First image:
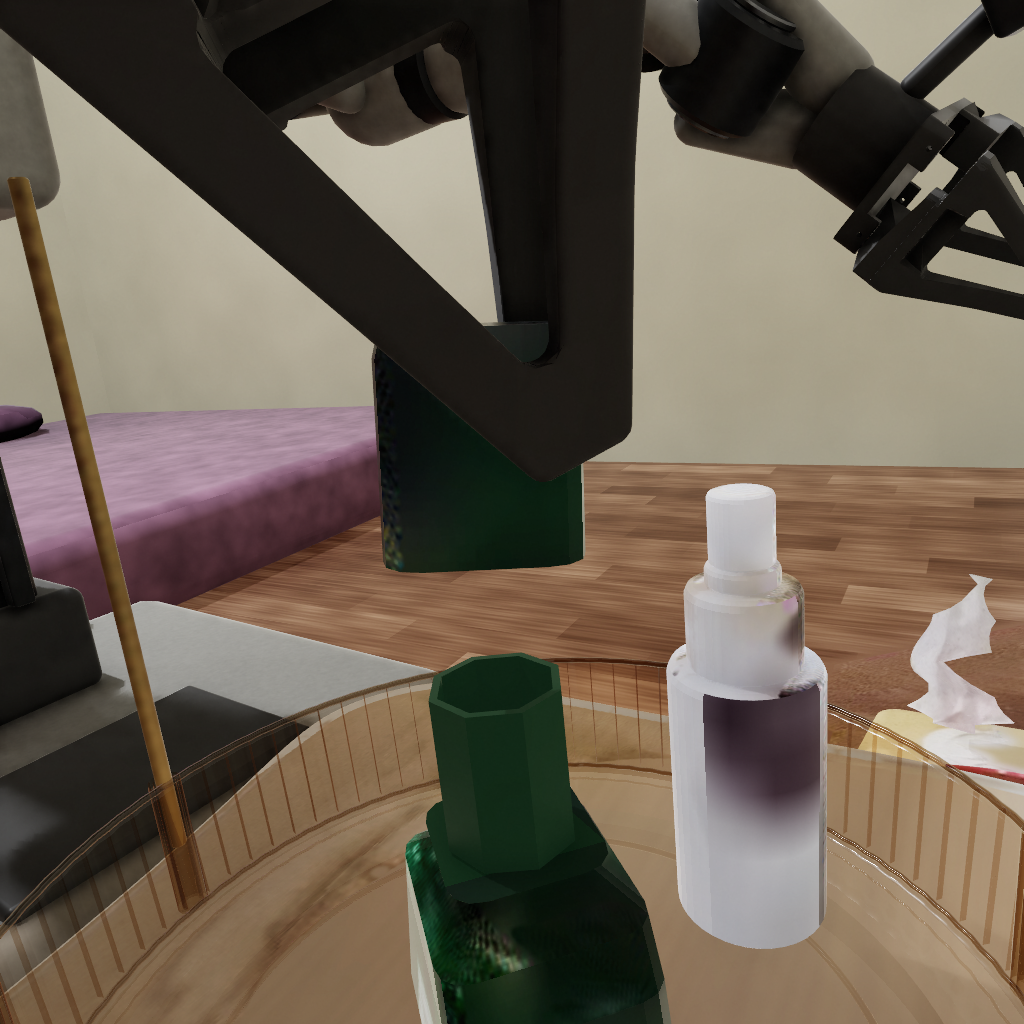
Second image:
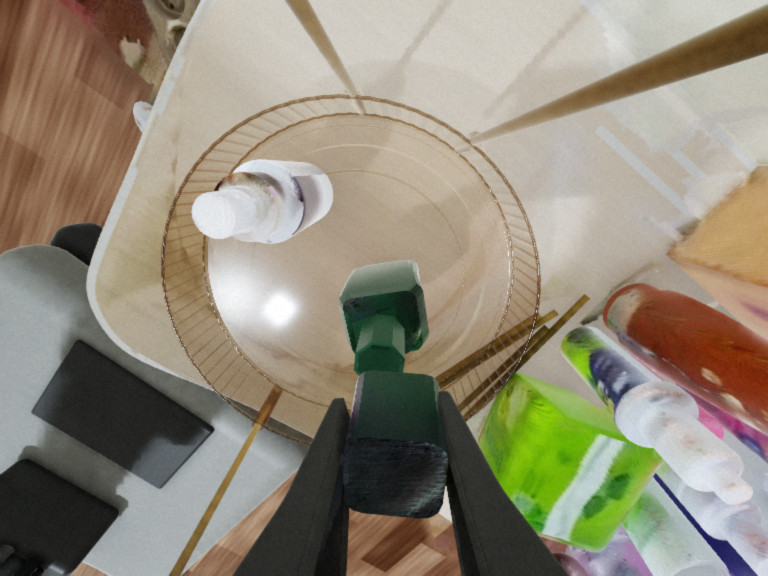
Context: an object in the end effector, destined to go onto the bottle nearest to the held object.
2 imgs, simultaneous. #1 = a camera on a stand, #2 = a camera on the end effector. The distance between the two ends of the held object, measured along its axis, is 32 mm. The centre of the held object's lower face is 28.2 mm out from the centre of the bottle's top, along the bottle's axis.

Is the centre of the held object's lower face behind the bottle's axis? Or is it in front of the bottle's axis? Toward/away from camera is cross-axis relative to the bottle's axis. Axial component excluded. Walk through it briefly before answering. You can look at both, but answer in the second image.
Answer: The second image: leading end at x=396, y=407, bottle at x=379, y=364
The first image: leading end at x=483, y=539, bottle at x=495, y=682
Let g be the gap along the axis, d the offset away from the second image's camera, and s the offset to the right in the second image
s ≈ 7.9 mm
In the second image it looks 14.4 mm out along the axis: 0.55 g + 0.84 d - 0.04 s = 14.4
In the first image it looks 21.6 mm out along the axis: 0.89 g + 0.01 d - 0.45 s = 21.6
Solving: g = 28.3 mm, d = -1.0 mm
So: in front
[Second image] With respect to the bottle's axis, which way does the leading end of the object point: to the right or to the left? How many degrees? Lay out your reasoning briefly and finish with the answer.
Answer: Leading end at x=396, y=407
30 mm back along its center line: x=394, y=473
If it were straight, that would be at x=394, y=479
The difference has a component of 1.1 px to the left
At about 3.57 px/mm, that's 1.1 / 3.57 = 0.3 mm
Its back end leans asin(0.3 / 30) = 1° that way, so its leading end points to the right
So: right, 1°
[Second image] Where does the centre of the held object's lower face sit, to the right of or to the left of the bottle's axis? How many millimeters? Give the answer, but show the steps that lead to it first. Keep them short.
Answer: Leading end at x=396, y=407, bottle at x=379, y=364
Gap along the axis ≈ 28.2 mm
Pushed straight on, it lands at x=396, y=364
Its miss has a component of 17.7 px to the right
Scale that way ≈ 2.23 px/mm
Offset = 17.7 / 2.23 = 7.9 mm
So: right, 7.9 mm
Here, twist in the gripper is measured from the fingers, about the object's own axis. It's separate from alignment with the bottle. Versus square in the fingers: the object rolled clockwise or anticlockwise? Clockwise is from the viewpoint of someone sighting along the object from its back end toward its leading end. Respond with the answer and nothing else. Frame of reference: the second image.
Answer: clockwise
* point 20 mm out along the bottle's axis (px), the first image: x=482, y=573
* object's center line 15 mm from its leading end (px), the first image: x=479, y=442
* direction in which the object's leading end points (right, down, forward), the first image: [0.03, 0.97, 0.25]
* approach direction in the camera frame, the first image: [0.10, 0.96, 0.26]
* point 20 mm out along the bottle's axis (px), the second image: x=376, y=393
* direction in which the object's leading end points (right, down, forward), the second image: [0.05, -0.27, 0.96]
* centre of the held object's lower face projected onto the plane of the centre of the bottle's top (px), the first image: x=502, y=704
